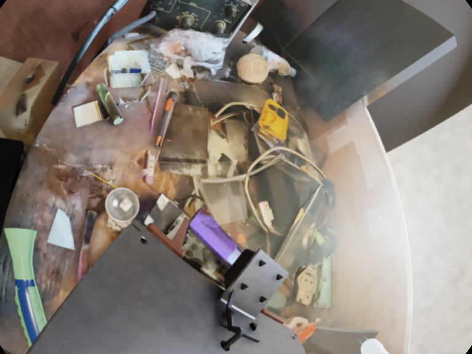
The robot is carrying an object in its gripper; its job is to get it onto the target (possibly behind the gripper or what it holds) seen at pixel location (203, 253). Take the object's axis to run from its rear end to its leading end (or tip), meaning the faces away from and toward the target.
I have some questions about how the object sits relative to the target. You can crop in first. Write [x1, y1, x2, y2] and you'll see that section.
[100, 130, 300, 330]
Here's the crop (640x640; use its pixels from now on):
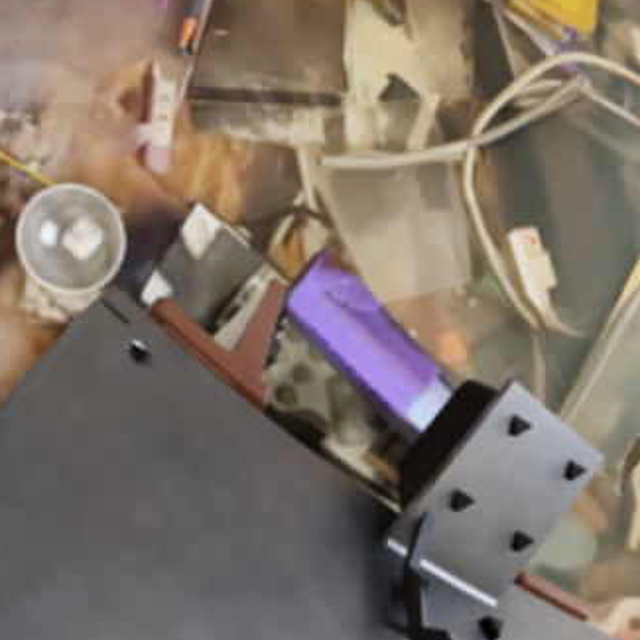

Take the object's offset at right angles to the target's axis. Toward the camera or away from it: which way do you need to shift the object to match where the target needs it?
Toward

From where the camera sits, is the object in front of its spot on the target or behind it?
behind

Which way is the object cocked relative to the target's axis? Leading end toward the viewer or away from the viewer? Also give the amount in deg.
Toward, 6°

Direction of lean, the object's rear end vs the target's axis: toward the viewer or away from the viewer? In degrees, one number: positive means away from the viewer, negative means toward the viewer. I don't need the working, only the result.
6

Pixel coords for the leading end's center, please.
(366, 356)

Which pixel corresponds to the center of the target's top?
(330, 394)

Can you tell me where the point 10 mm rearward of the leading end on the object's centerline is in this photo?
(384, 352)

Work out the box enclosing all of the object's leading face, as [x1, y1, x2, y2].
[269, 254, 451, 451]

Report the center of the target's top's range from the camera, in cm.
22.2 cm

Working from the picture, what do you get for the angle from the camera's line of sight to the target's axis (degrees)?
24°

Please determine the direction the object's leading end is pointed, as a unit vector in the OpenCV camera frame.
[-0.62, 0.37, 0.69]

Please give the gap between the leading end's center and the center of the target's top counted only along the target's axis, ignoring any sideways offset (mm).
24.2 mm

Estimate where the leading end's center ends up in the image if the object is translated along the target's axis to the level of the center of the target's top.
(334, 363)
